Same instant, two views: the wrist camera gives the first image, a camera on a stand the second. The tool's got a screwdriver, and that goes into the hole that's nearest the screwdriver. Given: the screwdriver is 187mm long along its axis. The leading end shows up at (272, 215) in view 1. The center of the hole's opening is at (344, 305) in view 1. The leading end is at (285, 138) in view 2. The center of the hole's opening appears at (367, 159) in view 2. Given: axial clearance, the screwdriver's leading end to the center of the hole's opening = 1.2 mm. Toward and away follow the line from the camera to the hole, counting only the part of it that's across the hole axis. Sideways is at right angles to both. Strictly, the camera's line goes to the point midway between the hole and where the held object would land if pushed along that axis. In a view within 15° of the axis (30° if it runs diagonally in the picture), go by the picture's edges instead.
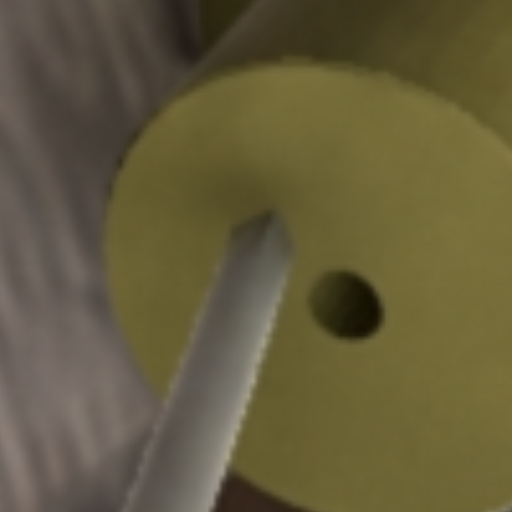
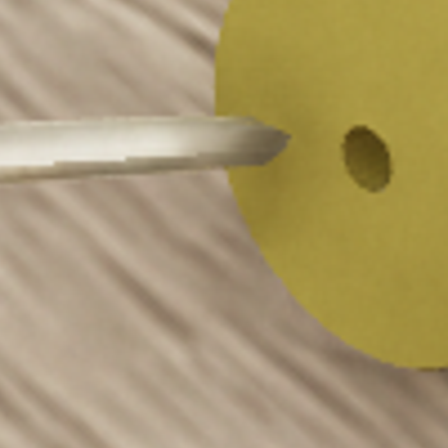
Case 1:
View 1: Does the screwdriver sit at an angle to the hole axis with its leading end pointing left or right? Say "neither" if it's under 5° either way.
Left
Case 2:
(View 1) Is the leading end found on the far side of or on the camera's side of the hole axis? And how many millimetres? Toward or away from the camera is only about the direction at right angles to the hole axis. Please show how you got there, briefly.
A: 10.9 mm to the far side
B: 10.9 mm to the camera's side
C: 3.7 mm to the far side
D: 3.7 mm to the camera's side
View 1: leading end at (272, 215), hole at (344, 305)
View 2: leading end at (285, 138), hole at (367, 159)
Let g be the gap along the axis, d the offset away from view 1's camera, and s the offset to the right in view 1
s ≈ -8.4 mm
In view 1 it looks -2.2 mm out along the axis: 0.66 g + 0.75 d + 0.02 s = -2.2
In view 2 it looks -4.9 mm across the axis (down is positive): 0.99 d + 0.15 s = -4.9
Solving: g = 1.1 mm, d = -3.7 mm
So: D
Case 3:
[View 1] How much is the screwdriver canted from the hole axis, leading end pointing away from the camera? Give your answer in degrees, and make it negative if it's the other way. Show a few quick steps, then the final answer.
Leading end at (272, 215)
30 mm back along its center line: (201, 419)
If it were straight, that would be at (77, 462)
The difference has a component of 91.9 px towards the camera
At about 11.54 px/mm, that's 91.9 / 11.54 = 8.0 mm
Its back end leans asin(8.0 / 30) = 15° that way, so its leading end points away from the camera
So: 15
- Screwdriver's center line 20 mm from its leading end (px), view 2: (131, 146)
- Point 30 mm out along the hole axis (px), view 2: (116, 278)
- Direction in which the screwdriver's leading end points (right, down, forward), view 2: [0.72, -0.17, 0.67]
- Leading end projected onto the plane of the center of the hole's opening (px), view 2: (295, 134)
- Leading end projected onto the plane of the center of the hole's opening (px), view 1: (279, 206)
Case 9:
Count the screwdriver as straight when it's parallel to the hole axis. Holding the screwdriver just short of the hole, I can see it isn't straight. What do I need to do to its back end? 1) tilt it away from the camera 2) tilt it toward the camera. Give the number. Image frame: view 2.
1
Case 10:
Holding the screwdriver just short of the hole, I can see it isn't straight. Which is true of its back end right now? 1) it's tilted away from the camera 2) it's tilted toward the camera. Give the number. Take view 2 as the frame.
2
